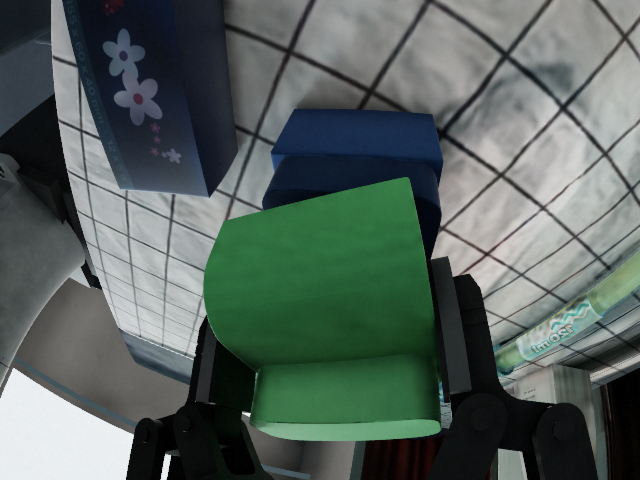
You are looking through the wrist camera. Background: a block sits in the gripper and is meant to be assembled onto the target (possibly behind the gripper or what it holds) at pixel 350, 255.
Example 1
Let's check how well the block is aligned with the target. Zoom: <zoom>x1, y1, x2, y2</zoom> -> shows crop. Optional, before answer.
<zoom>160, 120, 520, 480</zoom>
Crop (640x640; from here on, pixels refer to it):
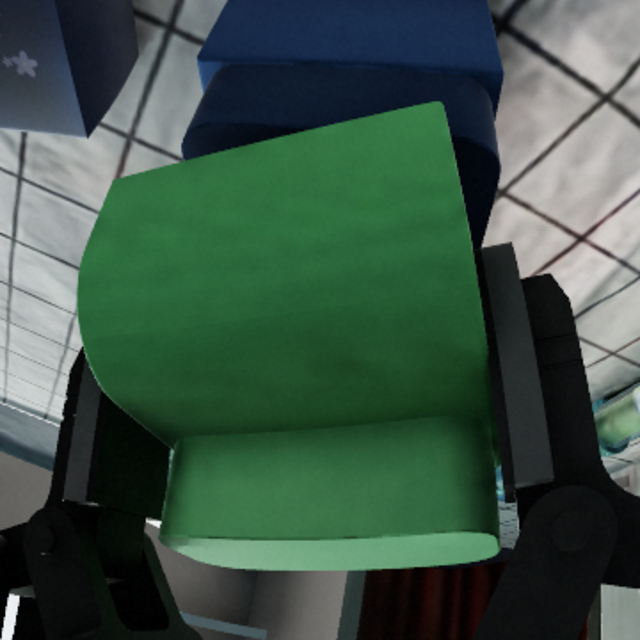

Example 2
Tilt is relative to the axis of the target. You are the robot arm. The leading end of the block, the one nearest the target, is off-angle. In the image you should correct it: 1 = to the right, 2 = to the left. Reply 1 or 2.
1

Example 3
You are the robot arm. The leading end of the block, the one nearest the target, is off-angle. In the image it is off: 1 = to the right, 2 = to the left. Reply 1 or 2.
2

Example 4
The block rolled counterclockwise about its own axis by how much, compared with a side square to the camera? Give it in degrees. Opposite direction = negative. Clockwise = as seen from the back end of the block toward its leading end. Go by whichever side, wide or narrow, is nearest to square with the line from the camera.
20

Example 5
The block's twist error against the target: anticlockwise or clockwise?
The twist error is anticlockwise.

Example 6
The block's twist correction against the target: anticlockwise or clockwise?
The twist correction is clockwise.

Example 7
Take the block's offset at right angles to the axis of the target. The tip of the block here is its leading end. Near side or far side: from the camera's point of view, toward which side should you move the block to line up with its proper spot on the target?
Near side

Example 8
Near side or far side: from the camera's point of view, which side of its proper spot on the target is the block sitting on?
Far side

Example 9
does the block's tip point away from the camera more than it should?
yes

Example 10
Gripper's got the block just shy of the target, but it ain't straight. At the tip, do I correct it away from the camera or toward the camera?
Toward

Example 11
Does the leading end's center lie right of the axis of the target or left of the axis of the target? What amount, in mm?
3.7 mm left

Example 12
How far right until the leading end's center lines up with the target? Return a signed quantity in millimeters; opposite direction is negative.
3.7
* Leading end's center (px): (317, 255)
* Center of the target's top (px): (338, 240)
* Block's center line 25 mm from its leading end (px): (310, 361)
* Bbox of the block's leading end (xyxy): [110, 98, 484, 350]
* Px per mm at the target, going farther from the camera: 3.1
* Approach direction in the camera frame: [0.17, -0.73, 0.66]
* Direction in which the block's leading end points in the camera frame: [0.08, -0.71, 0.70]
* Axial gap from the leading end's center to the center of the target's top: 4.0 mm
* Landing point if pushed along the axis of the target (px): (319, 240)
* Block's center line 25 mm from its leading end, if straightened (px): (298, 363)
